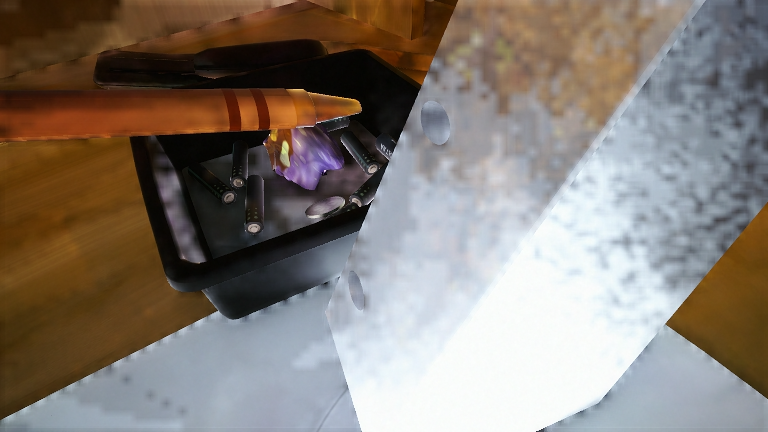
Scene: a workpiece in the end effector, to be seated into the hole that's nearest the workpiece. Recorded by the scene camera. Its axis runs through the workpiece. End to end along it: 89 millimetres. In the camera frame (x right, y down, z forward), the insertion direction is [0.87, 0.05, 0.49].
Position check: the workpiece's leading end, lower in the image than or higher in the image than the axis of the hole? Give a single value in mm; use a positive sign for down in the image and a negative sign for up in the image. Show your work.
Leading end at (358, 106), hole at (434, 122)
Gap along the axis ≈ 19.7 mm
Pushed straight in, it lands at (436, 121)
Its miss has a component of 0.8 px up in the image
Scale that way ≈ 4.48 px/mm
Offset = 0.8 / 4.48 = 0.2 mm
=> -0.2
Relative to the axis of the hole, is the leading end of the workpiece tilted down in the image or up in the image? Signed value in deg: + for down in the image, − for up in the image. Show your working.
Leading end at (358, 106)
50 mm back along its center line: (62, 113)
If it were straight, that would be at (55, 45)
The difference has a component of 66.6 px down in the image
At about 6.77 px/mm, that's 66.6 / 6.77 = 9.8 mm
Its tail end leans asin(9.8 / 50) = 11° that way, so its leading end points up in the image
=> -11
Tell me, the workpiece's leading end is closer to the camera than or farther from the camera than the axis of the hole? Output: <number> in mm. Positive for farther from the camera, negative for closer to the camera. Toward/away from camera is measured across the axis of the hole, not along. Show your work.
Leading end at (358, 106), hole at (434, 122)
Gap along the axis ≈ 19.7 mm
Pushed straight in, it lands at (436, 121)
Its miss has a component of 1.4 px closer to the camera
Scale that way ≈ 2.46 px/mm
Offset = 1.4 / 2.46 = 0.6 mm
=> -0.6
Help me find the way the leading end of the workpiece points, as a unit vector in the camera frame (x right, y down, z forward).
[0.89, -0.14, 0.43]
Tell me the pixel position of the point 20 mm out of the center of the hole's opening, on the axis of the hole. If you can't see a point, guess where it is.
(355, 106)
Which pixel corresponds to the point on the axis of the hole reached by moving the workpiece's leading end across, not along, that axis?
(357, 106)
